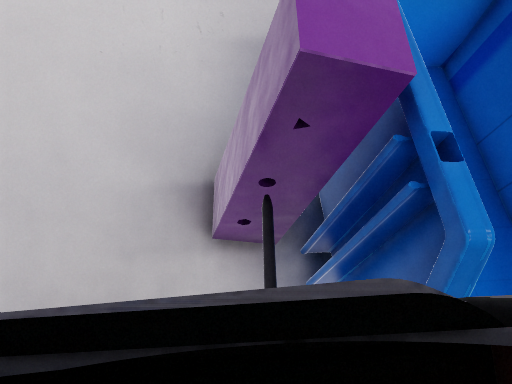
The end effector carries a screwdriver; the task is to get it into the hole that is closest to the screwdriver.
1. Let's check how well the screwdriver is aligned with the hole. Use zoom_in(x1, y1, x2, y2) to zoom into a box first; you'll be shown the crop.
zoom_in(190, 120, 340, 270)
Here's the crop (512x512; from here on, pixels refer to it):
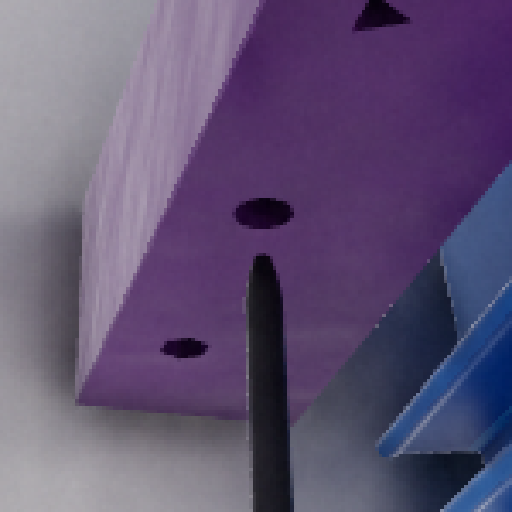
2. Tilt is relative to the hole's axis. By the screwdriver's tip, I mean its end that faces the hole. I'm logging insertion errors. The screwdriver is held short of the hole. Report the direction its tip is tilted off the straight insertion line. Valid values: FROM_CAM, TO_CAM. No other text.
FROM_CAM
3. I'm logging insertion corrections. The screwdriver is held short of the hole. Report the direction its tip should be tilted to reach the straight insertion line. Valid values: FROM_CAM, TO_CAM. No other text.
TO_CAM
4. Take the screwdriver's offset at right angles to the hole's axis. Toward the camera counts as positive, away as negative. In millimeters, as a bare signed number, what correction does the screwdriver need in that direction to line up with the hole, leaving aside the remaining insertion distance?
-7
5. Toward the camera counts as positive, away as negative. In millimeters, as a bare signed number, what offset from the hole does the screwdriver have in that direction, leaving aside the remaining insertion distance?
7
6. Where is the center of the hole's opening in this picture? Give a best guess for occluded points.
[263, 213]
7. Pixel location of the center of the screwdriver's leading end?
[262, 256]
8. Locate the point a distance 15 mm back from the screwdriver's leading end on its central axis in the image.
[266, 370]
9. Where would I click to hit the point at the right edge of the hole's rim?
[293, 212]
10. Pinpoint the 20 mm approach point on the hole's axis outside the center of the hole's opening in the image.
[268, 368]
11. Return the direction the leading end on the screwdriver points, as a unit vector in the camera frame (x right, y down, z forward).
[-0.02, -0.79, 0.62]
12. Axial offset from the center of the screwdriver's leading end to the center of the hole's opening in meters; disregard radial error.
0.009 m
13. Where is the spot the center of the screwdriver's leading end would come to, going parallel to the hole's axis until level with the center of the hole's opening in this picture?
[260, 183]
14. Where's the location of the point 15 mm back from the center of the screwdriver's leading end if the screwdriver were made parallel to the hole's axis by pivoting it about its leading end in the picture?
[266, 380]
